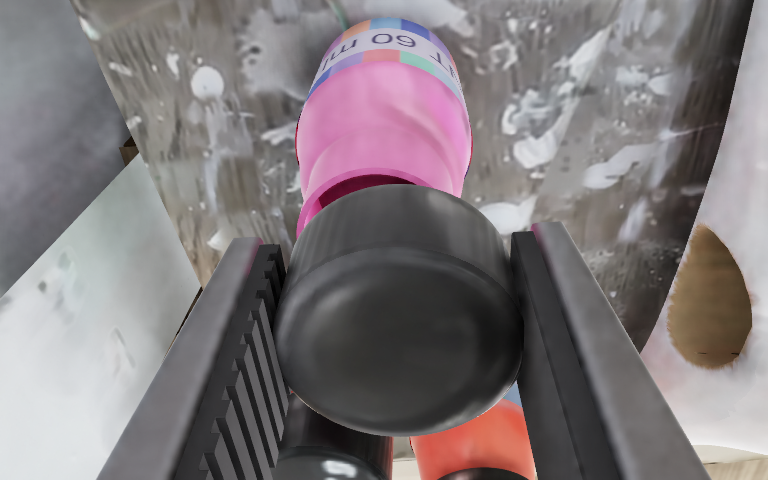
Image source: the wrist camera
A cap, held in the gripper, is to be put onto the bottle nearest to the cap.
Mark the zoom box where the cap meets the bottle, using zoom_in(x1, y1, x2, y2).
zoom_in(210, 80, 610, 480)
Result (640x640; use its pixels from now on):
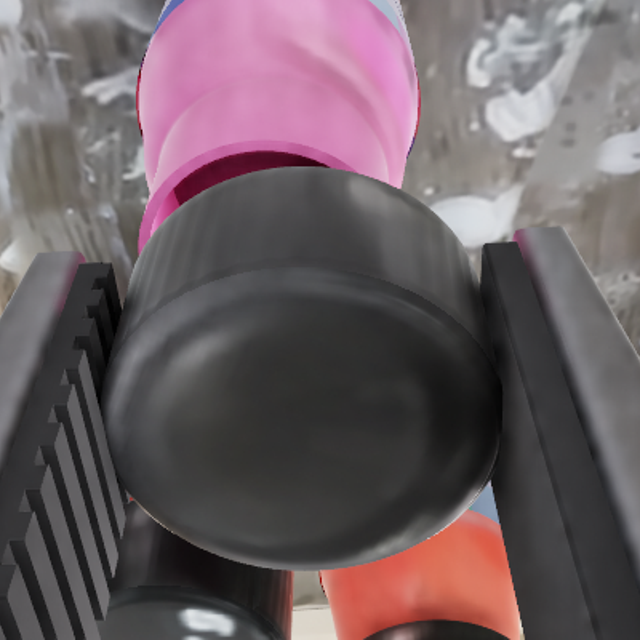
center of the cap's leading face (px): (303, 321)
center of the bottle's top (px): (267, 256)
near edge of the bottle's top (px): (270, 138)
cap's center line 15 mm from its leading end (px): (301, 424)
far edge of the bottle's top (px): (264, 358)
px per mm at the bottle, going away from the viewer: 7.7
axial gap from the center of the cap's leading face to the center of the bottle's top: 9 mm
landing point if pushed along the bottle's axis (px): (304, 270)

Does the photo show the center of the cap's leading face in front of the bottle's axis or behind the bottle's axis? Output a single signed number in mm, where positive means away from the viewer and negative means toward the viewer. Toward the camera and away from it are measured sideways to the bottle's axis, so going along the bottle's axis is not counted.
2

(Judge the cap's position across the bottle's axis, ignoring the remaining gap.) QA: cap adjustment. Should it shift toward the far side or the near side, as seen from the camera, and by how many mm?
Near side, 2 mm

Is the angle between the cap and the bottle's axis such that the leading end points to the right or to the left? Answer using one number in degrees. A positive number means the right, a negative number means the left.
0
